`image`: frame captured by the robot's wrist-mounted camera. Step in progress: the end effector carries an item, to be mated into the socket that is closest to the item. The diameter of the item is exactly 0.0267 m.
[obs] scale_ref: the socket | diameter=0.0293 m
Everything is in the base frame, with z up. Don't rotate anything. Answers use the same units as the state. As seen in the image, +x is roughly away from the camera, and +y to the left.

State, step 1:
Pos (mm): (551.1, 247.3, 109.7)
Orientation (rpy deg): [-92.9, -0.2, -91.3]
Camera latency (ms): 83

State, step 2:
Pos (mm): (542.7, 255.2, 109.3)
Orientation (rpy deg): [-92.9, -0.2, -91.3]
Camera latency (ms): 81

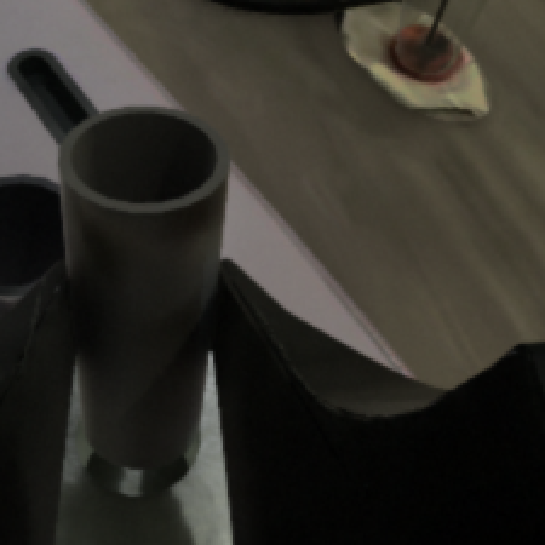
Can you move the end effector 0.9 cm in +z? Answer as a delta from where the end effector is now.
(0.0, 0.0, 9.0)
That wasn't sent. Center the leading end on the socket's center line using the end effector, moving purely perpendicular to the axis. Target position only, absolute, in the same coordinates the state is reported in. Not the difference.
(541.2, 255.8, 109.3)
